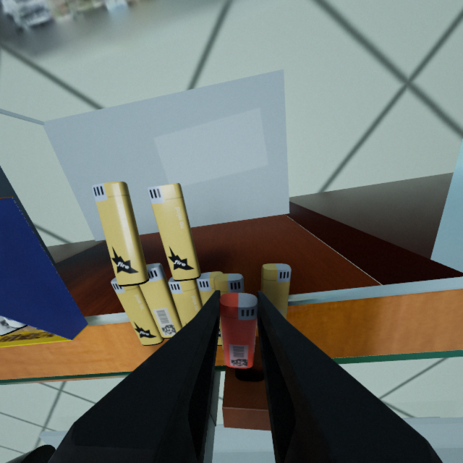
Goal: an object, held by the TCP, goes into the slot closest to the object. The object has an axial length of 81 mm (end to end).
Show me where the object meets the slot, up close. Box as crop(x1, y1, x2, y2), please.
crop(130, 240, 290, 400)
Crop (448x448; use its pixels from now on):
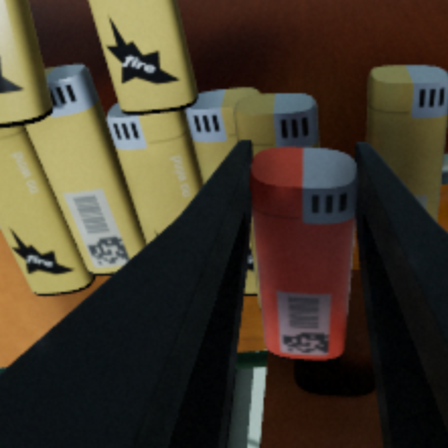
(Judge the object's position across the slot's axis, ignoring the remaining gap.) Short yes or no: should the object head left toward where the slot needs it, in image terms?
No
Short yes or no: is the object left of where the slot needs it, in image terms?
Yes
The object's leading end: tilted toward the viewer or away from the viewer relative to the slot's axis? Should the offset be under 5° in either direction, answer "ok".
Away
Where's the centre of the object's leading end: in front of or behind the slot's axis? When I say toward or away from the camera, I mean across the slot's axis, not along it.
Behind
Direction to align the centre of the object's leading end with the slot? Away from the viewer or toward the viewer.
Toward
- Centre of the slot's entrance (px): x=335, y=371
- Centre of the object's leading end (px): x=304, y=339
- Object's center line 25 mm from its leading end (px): x=304, y=297
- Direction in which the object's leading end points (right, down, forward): [0.03, 0.88, 0.48]
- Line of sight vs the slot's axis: 30°
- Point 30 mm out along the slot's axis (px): x=335, y=303
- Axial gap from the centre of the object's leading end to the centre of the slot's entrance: 0.0100 m
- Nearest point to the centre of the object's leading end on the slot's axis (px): x=335, y=350
